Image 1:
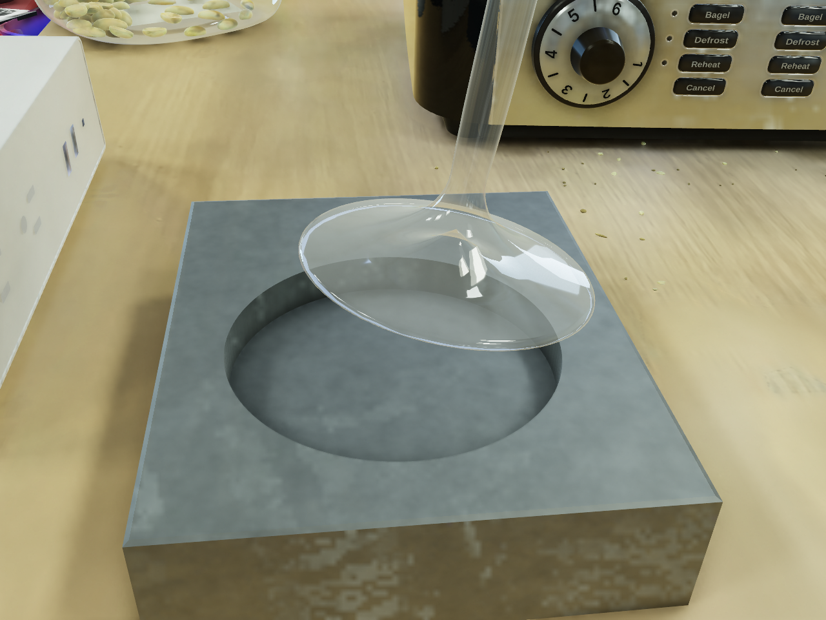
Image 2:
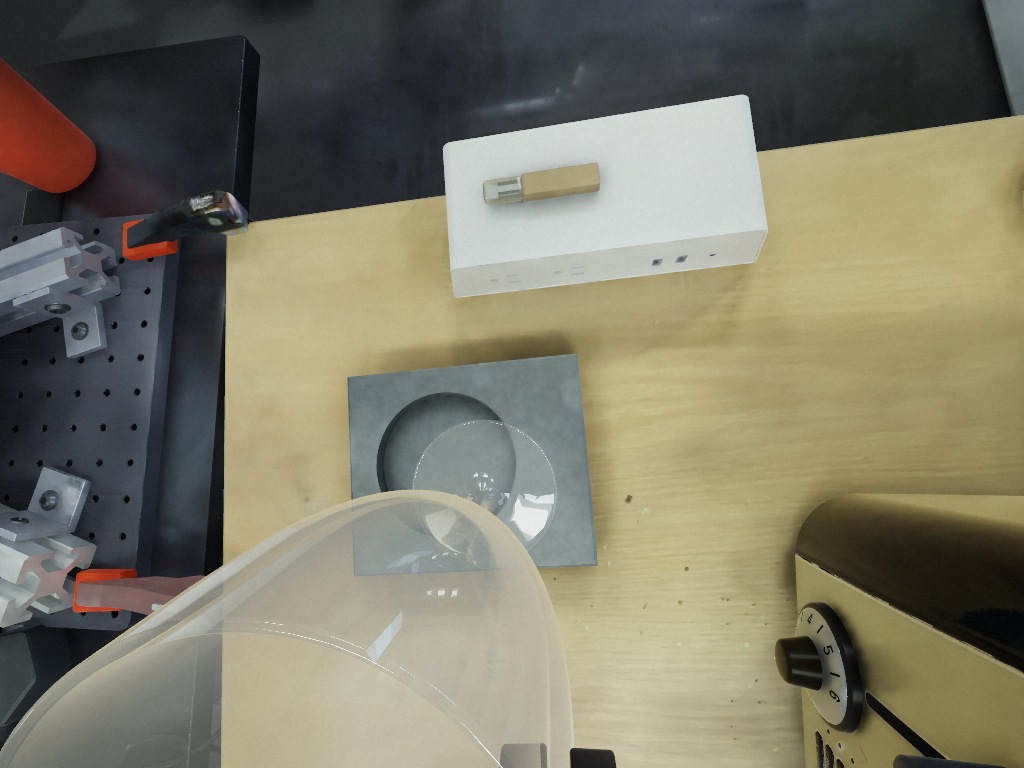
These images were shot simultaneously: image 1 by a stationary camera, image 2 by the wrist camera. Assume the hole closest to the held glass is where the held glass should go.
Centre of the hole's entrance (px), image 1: (394, 342)
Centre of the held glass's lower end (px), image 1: (447, 268)
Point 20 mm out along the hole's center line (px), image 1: (395, 274)
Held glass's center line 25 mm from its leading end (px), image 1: (467, 182)
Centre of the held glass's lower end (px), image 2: (484, 491)
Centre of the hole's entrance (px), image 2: (444, 463)
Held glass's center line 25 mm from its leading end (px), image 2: (477, 505)
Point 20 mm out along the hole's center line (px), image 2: (434, 465)
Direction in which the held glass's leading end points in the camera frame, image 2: [0.08, -0.04, 1.00]
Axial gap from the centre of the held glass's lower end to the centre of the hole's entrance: 6.5 mm
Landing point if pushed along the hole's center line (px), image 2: (486, 490)
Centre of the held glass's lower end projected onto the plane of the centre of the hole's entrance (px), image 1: (446, 288)

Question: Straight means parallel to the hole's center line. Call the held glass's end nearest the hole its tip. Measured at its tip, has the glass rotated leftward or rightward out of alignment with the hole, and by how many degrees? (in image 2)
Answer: Leftward, 3°

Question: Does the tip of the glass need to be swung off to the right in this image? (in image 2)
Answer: Yes.

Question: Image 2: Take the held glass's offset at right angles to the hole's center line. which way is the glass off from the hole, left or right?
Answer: right

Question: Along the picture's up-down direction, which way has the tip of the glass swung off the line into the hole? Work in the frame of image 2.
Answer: Upward

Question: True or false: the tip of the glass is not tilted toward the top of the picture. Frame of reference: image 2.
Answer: False

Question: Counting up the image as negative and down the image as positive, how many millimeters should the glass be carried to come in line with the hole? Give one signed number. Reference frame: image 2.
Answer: -14.8 mm

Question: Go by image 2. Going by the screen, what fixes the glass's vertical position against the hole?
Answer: Bring it higher
